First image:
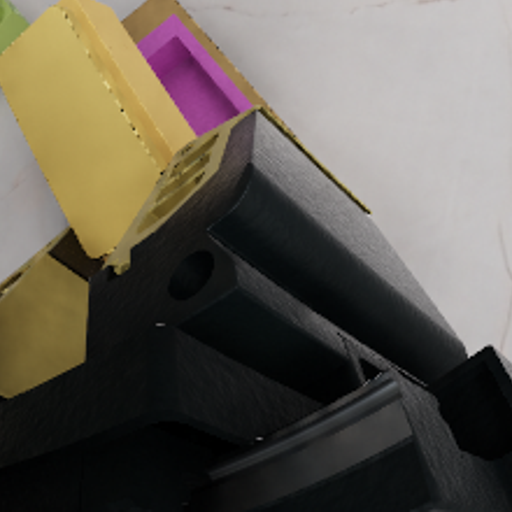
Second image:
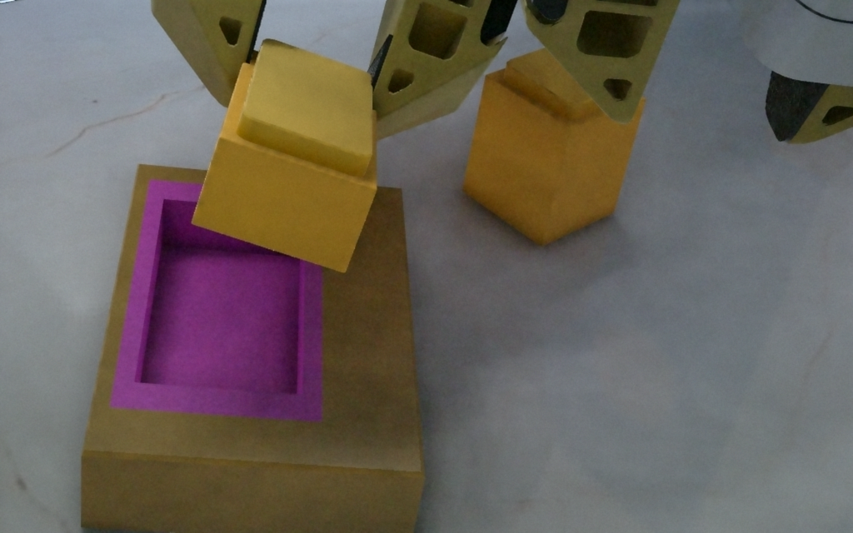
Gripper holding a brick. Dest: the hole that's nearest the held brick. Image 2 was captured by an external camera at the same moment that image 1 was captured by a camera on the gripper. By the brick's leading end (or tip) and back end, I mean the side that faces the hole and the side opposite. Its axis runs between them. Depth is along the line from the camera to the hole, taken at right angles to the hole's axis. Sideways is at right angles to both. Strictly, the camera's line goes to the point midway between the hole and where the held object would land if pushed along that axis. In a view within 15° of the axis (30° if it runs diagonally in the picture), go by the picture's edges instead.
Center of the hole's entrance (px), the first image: (186, 137)
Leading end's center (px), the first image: (125, 132)
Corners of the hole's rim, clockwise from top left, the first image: (96, 98), (176, 34), (297, 181), (197, 258)
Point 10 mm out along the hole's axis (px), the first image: (173, 126)
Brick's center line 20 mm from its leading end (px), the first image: (81, 127)
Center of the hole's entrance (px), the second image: (227, 289)
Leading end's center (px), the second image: (278, 190)
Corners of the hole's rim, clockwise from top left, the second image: (163, 198), (305, 211), (302, 394), (134, 382)
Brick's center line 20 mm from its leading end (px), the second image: (308, 108)
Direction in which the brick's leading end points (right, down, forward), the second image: [-0.35, 0.86, 0.37]
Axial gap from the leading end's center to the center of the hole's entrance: 26 mm
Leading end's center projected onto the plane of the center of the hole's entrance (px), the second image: (268, 285)
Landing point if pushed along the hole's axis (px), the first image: (166, 162)
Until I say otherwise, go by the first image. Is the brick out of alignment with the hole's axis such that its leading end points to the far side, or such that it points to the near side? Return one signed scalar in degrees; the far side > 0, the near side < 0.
8
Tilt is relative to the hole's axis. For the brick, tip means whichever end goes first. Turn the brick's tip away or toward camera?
toward
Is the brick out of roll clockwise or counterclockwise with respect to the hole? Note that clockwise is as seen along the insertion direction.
Clockwise
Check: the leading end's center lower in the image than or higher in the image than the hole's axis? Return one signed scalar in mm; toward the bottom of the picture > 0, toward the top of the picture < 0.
10
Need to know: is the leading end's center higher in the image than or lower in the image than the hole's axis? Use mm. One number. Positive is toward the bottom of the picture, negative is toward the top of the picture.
10
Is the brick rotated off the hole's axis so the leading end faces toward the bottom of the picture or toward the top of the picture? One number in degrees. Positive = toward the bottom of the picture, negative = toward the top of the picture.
-15
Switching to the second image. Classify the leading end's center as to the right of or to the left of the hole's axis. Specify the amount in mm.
Right, 9 mm
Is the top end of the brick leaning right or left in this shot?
Right.
